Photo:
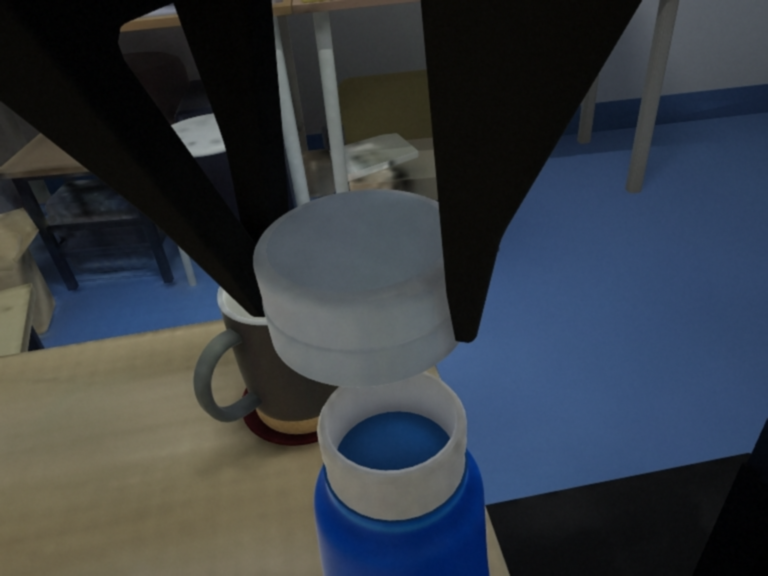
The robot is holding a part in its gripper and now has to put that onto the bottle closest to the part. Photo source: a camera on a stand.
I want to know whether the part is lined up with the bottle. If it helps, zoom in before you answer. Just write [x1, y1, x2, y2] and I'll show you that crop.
[160, 156, 580, 576]
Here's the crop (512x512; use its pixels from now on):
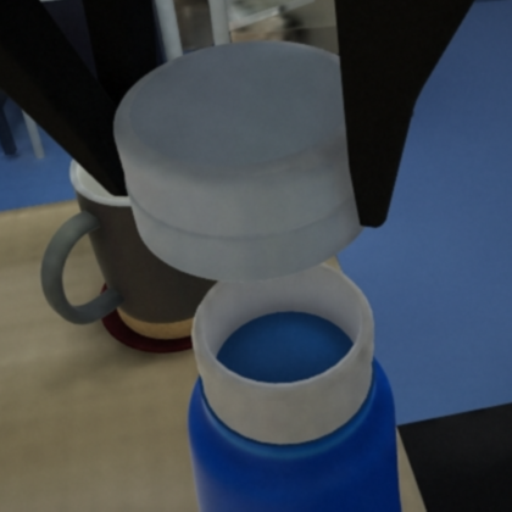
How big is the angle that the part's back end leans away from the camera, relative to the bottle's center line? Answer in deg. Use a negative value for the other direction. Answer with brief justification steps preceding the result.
Bottom at (255, 196)
20 mm back along its center line: (241, 97)
If it were straight, that would be at (243, 96)
The difference has a component of 0.8 px closer to the camera
At about 3.28 px/mm, that's 0.8 / 3.28 = 0.2 mm
Its back end leans asin(0.2 / 20) = 1° that way, so its bottom points farther from the camera
Answer: -1
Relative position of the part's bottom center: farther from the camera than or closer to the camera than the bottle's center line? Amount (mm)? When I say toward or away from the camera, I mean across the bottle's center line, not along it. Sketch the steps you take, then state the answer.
Bottom at (255, 196), bottle at (281, 317)
Gap along the axis ≈ 28.6 mm
Pushed straight on, it lands at (268, 310)
Its miss has a component of 8.1 px farther from the camera
Scale that way ≈ 3.9 px/mm
Offset = 8.1 / 3.9 = 2.1 mm
Answer: Farther, 2.1 mm
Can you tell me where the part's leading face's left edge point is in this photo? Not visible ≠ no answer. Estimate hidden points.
(136, 211)
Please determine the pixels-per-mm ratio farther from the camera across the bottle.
4.0
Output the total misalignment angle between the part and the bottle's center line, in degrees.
1°
